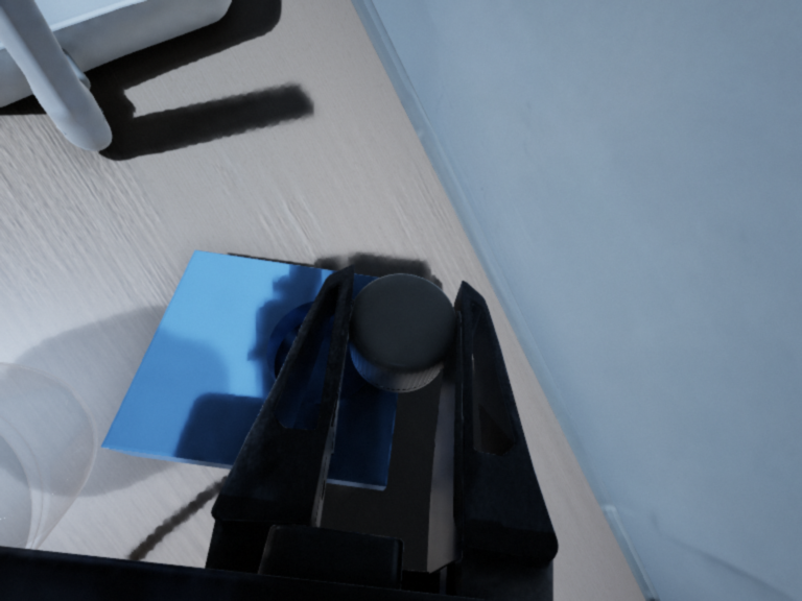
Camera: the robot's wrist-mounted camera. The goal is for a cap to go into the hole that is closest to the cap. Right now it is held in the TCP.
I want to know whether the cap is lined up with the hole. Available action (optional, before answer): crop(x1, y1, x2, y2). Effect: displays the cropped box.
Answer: crop(210, 141, 670, 601)
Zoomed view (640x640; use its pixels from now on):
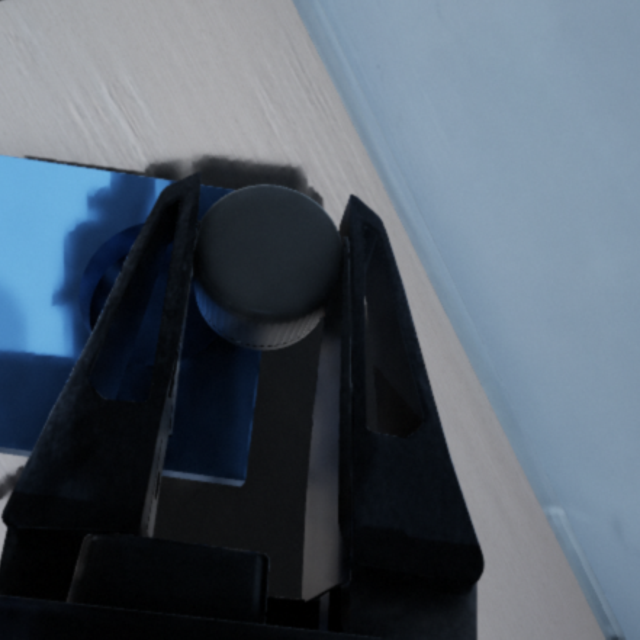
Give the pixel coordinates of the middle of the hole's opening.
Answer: (158, 288)
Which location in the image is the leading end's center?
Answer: (262, 284)
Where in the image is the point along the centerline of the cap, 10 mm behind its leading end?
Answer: (265, 265)
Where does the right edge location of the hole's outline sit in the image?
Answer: (235, 287)
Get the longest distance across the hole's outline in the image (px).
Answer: 158 px
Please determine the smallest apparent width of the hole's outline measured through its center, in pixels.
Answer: 142 px
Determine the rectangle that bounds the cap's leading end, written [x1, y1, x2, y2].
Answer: [194, 225, 328, 350]
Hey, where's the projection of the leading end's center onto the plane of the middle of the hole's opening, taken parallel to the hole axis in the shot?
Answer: (261, 287)
